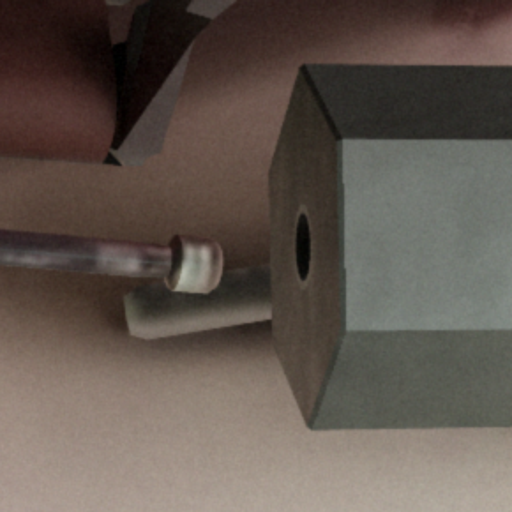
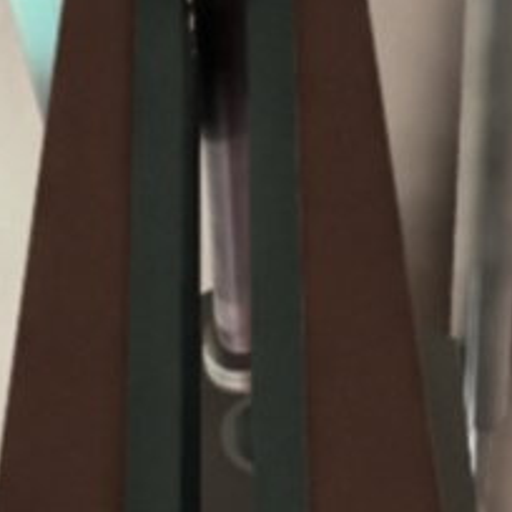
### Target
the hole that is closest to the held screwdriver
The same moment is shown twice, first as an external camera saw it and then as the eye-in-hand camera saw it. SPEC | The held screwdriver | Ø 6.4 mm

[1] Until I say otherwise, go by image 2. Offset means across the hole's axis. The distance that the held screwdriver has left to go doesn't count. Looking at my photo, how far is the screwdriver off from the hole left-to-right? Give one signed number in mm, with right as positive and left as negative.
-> -3 mm

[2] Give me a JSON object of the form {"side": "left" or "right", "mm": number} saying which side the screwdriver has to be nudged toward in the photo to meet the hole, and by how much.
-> {"side": "right", "mm": 3}

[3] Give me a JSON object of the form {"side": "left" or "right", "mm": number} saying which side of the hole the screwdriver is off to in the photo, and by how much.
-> {"side": "left", "mm": 3}

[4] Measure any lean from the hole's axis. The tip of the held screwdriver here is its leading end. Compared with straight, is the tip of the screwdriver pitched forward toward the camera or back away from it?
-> The tip is pitched back away from the camera.

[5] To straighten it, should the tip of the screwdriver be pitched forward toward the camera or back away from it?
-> The tip should be pitched forward toward the camera.

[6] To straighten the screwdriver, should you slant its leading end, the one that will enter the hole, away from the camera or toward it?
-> toward
